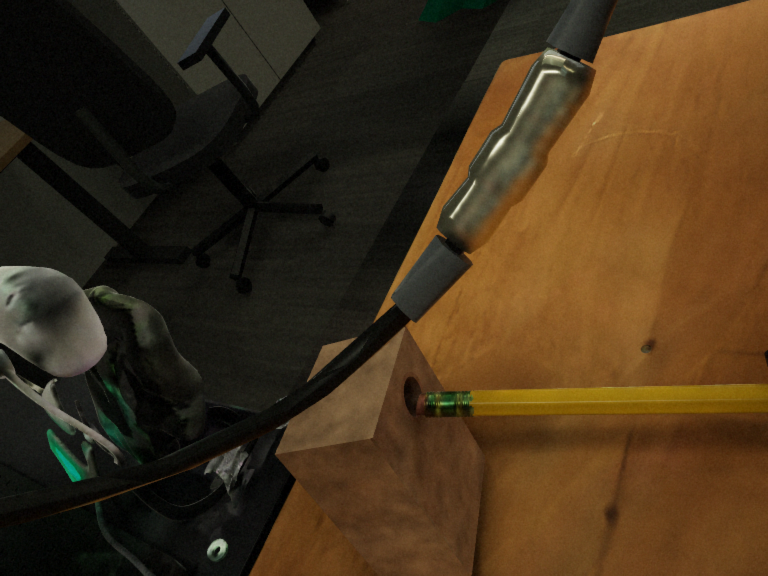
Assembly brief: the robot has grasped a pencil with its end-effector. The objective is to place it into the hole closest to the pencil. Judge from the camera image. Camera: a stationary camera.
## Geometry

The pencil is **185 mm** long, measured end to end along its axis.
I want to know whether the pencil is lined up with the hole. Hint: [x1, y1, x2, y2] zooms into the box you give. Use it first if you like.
[390, 350, 510, 470]
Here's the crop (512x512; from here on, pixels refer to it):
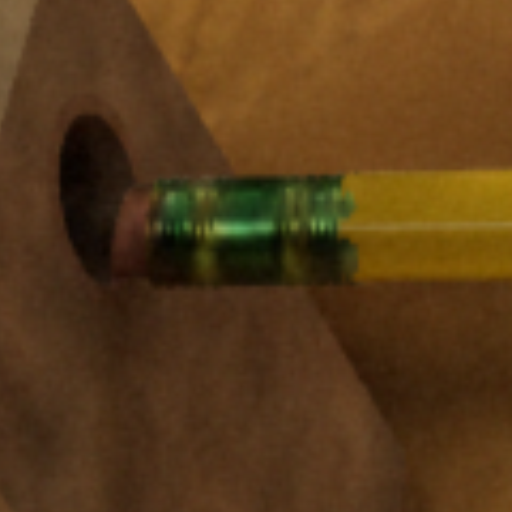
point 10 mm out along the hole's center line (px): [218, 176]
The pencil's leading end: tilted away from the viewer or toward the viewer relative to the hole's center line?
toward
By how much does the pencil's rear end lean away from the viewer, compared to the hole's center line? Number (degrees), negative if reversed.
10
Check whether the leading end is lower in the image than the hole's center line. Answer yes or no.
yes
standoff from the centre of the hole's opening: 0.7 mm
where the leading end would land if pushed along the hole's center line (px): [101, 236]
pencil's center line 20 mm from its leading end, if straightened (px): [352, 189]
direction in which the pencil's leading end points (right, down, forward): [-0.95, 0.08, 0.32]
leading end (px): [109, 235]
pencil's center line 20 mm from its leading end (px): [370, 230]
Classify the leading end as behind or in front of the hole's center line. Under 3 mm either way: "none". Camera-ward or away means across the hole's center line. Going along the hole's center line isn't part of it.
none
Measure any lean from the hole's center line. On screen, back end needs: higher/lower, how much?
Higher, 9°
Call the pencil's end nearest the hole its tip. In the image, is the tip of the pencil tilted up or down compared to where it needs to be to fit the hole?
up
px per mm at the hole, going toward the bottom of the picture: 13.2
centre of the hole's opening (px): [100, 199]
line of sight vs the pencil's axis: 74 deg
